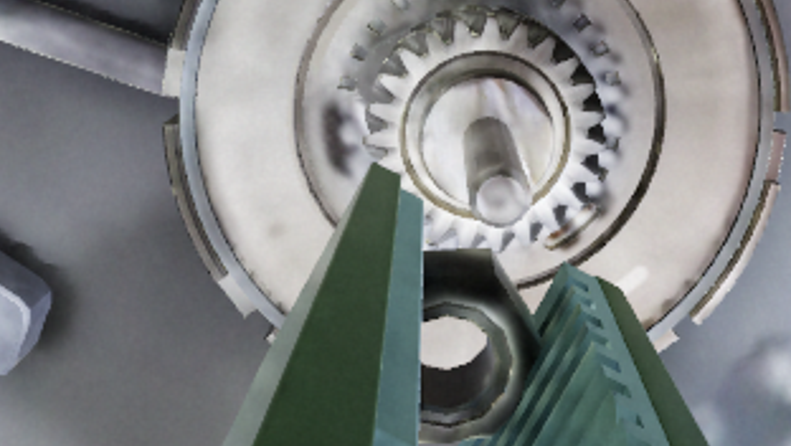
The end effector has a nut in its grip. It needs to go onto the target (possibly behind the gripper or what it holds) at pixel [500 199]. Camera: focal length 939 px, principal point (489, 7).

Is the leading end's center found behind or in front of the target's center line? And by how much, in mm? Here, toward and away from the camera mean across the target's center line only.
Behind, 2 mm

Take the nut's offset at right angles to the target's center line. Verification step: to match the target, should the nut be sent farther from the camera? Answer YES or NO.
NO
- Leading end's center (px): (445, 326)
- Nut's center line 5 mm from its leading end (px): (446, 348)
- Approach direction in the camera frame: [-0.05, -0.09, 0.99]
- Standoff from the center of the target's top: 34 mm
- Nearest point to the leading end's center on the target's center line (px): (522, 294)
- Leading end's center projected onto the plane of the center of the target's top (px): (443, 223)
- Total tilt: 1°
